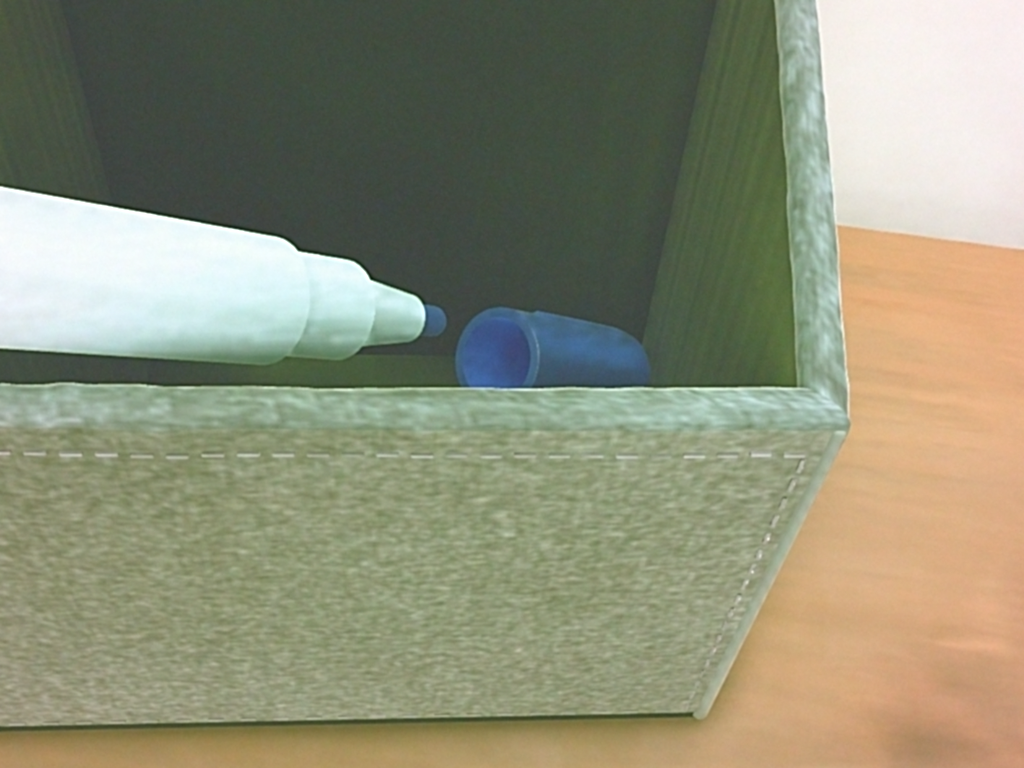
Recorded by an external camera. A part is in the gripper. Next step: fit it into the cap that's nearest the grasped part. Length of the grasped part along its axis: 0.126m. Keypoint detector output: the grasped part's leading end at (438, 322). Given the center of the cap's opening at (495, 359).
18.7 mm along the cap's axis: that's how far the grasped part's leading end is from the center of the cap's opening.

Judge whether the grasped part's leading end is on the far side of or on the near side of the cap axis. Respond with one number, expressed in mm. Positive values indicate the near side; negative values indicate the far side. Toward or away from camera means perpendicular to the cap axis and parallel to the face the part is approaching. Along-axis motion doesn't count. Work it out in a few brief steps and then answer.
Leading end at (438, 322), cap at (495, 359)
Gap along the axis ≈ 18.7 mm
Pushed straight in, it lands at (519, 334)
Its miss has a component of 20.0 px to the near side
Scale that way ≈ 5.63 px/mm
Offset = 20.0 / 5.63 = 3.6 mm
Answer: 3.6
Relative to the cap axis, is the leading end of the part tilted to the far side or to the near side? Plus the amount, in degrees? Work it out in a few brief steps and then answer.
If it were straight, the part would be seen about 39° from end-on
It's seen about 42° from end-on
Its rear end leans 42 - 39 = 3° to the far side, so its leading end points to the near side
Answer: near side, 3°
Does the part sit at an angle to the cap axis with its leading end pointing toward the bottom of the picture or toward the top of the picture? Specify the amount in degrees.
up, 1°
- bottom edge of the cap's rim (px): (490, 400)
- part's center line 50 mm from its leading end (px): (104, 280)
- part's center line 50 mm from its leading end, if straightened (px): (120, 273)
